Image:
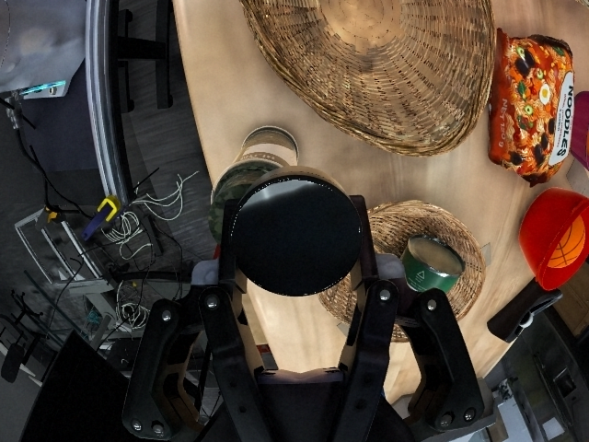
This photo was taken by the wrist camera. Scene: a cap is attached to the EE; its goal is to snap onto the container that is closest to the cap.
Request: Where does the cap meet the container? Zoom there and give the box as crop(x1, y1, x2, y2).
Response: crop(130, 50, 420, 340)
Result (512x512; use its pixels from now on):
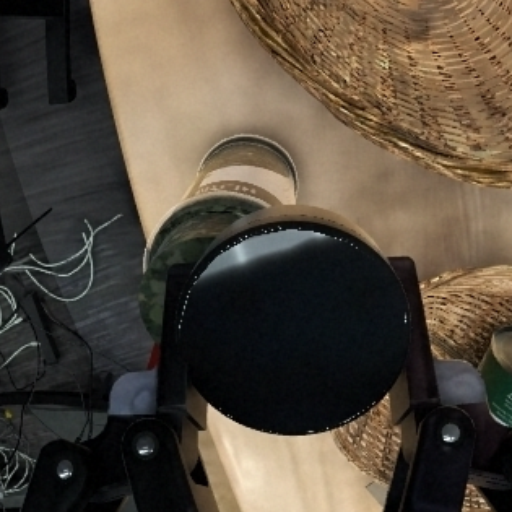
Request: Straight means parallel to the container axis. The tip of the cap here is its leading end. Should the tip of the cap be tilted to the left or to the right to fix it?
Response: The tip should be tilted to the left.
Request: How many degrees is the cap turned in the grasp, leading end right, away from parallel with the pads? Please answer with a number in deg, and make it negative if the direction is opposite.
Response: 1
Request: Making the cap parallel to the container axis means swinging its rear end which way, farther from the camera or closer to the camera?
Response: Farther
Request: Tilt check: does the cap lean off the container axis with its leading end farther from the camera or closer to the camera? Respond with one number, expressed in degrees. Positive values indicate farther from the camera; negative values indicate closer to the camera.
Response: 9
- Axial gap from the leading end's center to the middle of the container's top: 5.5 mm
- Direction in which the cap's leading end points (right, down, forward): [0.01, -0.36, 0.93]
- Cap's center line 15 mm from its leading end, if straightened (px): (294,342)
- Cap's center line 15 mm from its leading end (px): (293,332)
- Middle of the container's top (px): (215,310)
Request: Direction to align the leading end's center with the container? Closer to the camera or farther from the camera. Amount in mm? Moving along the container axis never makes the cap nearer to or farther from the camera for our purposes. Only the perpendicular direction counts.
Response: Farther, 7.0 mm
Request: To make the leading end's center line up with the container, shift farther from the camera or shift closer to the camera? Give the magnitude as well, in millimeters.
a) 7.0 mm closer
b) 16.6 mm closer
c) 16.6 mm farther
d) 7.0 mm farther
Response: d
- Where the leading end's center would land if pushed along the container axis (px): (293,295)
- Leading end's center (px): (293,306)
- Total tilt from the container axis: 10°
